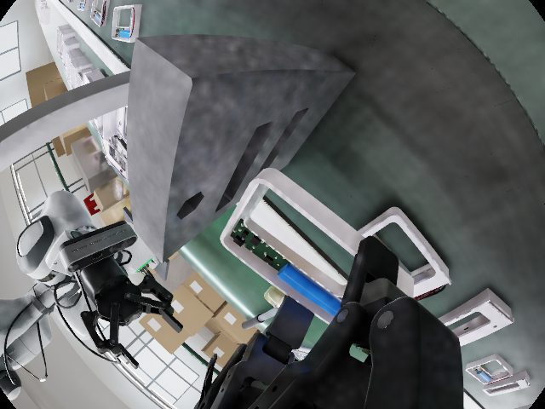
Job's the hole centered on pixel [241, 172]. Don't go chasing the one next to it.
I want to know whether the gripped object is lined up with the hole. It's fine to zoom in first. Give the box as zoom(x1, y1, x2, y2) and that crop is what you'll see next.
zoom(110, 80, 420, 390)
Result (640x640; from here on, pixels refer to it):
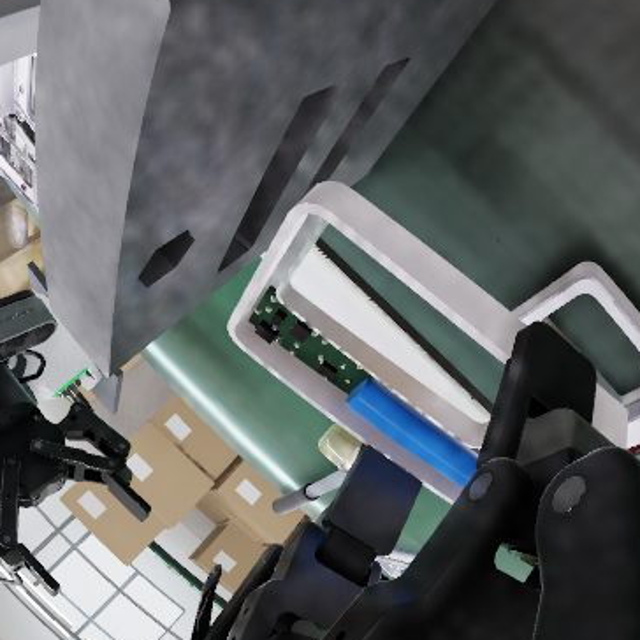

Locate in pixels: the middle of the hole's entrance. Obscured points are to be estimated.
(271, 190)

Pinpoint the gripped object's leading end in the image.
(264, 263)

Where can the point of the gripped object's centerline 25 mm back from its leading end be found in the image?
(344, 323)

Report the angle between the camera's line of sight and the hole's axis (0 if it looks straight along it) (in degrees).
74.7

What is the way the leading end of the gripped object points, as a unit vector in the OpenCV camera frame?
[-0.80, -0.60, 0.00]

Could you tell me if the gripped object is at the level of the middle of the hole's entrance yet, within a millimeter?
no

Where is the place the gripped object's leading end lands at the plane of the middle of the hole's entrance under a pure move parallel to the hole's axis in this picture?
(232, 231)

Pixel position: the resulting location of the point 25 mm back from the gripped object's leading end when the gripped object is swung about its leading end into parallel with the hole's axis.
(337, 332)

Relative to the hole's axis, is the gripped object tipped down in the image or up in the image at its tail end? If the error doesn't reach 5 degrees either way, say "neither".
up

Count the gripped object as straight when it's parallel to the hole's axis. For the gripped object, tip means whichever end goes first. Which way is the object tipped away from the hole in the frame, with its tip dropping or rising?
dropping

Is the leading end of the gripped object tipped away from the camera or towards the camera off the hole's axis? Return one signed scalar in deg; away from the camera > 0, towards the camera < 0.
-3.7

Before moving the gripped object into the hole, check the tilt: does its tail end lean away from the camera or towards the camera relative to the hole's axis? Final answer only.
away

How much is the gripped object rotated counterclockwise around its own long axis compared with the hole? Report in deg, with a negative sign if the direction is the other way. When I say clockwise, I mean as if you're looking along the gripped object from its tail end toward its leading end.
-1.7

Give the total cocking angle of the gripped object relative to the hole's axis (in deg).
7.4
